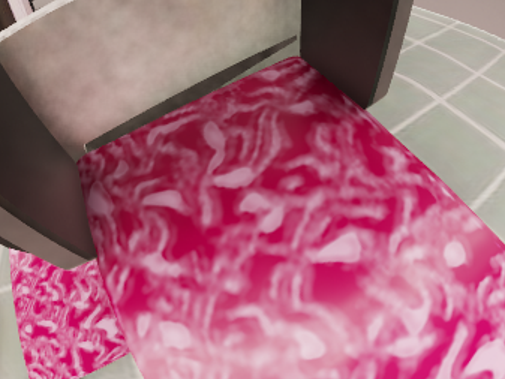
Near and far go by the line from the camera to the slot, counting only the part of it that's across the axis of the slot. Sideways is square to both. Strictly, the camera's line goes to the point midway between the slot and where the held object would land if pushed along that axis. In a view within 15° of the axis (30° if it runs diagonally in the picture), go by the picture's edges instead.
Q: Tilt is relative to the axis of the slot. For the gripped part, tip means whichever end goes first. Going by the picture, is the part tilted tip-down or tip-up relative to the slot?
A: tip-up
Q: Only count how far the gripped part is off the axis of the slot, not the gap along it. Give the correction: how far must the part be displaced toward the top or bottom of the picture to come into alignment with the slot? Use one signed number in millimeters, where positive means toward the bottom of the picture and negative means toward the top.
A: -4.3 mm
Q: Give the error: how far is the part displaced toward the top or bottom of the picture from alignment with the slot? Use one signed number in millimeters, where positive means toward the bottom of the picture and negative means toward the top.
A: +4.3 mm
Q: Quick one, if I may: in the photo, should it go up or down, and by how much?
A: Up, 4.3 mm
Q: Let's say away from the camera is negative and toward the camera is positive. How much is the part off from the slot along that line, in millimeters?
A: +4.2 mm
